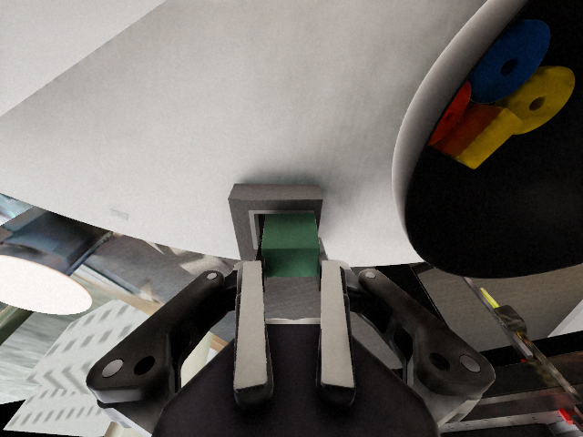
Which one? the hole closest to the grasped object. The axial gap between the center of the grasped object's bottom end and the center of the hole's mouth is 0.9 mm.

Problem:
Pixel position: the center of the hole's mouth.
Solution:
[281, 231]
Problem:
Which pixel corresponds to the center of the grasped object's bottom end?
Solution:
[290, 227]
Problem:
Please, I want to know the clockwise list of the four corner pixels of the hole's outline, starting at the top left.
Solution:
[253, 213], [309, 213], [306, 246], [257, 246]
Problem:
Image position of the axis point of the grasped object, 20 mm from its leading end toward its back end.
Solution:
[290, 246]
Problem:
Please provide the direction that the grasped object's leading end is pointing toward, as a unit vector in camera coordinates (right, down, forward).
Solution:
[-0.02, -0.64, 0.77]
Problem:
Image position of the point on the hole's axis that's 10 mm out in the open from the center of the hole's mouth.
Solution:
[281, 240]
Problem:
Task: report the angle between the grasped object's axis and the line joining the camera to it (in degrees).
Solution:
42
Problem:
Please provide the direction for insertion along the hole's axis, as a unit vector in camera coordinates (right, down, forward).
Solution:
[-0.02, -0.62, 0.78]
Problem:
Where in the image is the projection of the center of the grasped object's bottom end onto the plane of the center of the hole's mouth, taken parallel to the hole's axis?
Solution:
[290, 227]
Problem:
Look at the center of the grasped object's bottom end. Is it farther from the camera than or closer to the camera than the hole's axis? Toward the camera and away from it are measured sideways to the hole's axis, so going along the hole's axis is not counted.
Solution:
closer
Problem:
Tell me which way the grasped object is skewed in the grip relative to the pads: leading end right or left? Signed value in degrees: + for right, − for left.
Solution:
0
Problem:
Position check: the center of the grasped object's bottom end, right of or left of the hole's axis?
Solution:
right
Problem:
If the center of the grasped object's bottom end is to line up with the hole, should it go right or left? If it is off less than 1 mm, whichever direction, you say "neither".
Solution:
left
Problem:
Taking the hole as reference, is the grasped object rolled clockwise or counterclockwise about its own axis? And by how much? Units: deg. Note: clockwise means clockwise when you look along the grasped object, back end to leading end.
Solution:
2° counterclockwise
